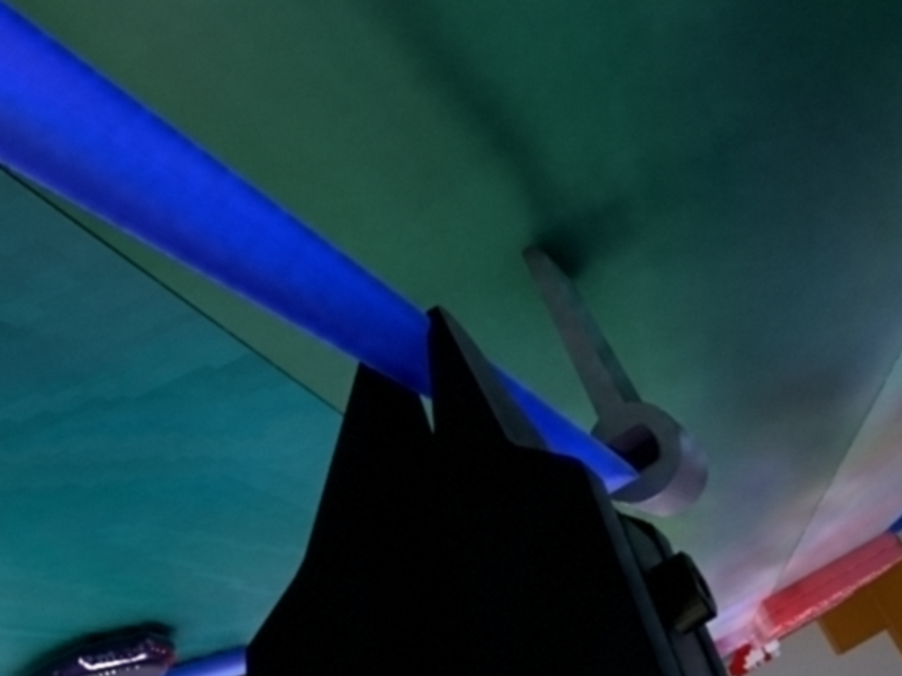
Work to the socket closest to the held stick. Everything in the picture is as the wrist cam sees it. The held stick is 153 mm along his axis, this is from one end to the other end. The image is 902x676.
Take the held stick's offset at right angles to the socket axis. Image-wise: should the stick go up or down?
Up
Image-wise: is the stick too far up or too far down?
Too far down
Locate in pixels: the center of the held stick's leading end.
(623, 484)
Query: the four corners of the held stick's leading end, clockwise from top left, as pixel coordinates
(605, 491), (638, 472), (641, 477), (607, 496)
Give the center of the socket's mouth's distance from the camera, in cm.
15.8 cm
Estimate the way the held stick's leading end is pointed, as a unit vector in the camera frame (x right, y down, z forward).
[0.33, 0.42, 0.85]
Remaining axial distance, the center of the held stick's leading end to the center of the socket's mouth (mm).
2.4 mm
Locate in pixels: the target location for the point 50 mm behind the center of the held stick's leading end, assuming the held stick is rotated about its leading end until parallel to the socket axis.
(516, 439)
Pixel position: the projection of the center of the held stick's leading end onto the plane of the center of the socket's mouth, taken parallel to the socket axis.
(626, 485)
